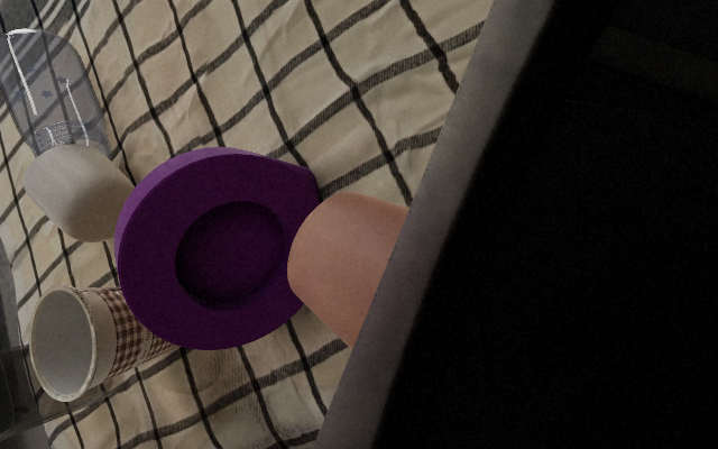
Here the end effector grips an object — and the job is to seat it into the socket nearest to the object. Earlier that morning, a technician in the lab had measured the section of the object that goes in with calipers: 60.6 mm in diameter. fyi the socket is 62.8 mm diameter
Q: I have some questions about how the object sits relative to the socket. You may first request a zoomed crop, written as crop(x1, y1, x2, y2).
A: crop(50, 30, 420, 400)
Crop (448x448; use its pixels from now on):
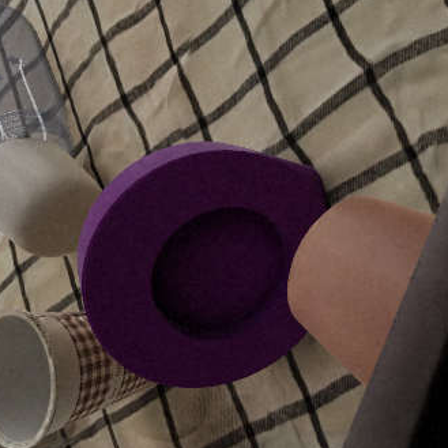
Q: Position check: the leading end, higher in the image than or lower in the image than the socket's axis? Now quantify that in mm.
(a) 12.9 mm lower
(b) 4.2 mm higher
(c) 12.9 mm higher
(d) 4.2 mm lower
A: c
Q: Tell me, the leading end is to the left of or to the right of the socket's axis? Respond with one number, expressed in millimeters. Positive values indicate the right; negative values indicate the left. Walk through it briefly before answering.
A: Leading end at x=342, y=261, socket at x=228, y=275
Gap along the axis ≈ 41.0 mm
Pushed straight in, it lands at x=299, y=234
Its miss has a component of 74.7 px to the right
Scale that way ≈ 2.13 px/mm
Offset = 74.7 / 2.13 = 35.1 mm
=> 35.1
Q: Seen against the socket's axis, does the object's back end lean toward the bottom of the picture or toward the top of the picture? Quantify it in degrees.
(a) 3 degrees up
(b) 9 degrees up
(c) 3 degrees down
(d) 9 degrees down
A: d
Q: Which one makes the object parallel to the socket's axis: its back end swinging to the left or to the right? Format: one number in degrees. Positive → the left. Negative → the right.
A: 14
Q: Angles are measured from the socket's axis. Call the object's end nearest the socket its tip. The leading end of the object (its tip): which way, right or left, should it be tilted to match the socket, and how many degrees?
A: Right, 14°
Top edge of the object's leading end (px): x=349, y=195
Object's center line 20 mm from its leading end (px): x=378, y=282
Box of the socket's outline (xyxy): [151, 207, 292, 339]
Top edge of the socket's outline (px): x=220, y=207
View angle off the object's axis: 53 degrees
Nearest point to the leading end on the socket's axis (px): x=261, y=313
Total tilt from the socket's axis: 17 degrees
